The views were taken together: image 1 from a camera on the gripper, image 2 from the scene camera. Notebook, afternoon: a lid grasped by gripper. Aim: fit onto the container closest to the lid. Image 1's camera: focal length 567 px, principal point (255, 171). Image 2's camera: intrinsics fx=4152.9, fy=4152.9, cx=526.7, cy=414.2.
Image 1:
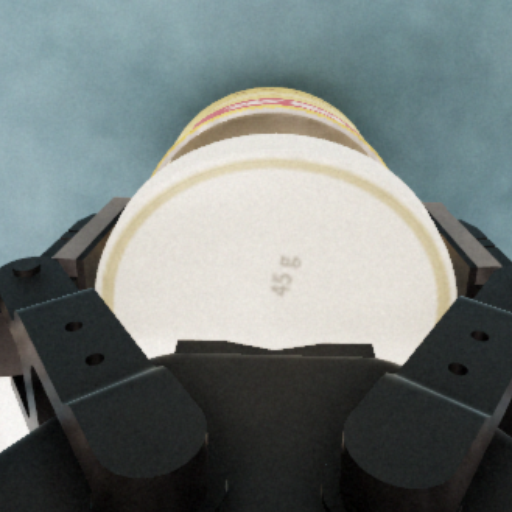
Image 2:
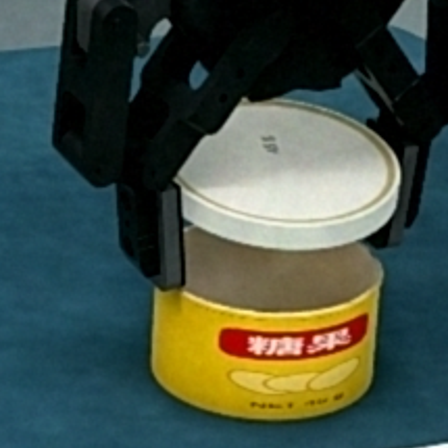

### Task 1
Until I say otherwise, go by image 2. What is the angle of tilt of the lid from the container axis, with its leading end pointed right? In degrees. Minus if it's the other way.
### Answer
-3
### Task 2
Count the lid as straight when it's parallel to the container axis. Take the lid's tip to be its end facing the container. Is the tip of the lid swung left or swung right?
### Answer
It's swung left.
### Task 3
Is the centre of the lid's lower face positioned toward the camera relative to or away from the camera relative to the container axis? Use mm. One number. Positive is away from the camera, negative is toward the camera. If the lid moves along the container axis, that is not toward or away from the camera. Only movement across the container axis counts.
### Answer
-1
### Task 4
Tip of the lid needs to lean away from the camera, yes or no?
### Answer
No
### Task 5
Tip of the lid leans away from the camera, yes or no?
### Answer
Yes
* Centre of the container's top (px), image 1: (270, 237)
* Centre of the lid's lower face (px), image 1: (274, 291)
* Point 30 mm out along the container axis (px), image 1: (272, 292)
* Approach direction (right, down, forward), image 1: [0.02, -0.29, 0.96]
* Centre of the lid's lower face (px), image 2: (276, 184)
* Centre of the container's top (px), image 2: (268, 264)
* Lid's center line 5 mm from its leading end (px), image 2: (278, 170)
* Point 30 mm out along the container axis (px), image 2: (274, 177)
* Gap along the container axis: 28 mm
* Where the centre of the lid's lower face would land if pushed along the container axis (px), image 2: (271, 265)
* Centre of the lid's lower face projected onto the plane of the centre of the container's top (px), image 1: (272, 240)
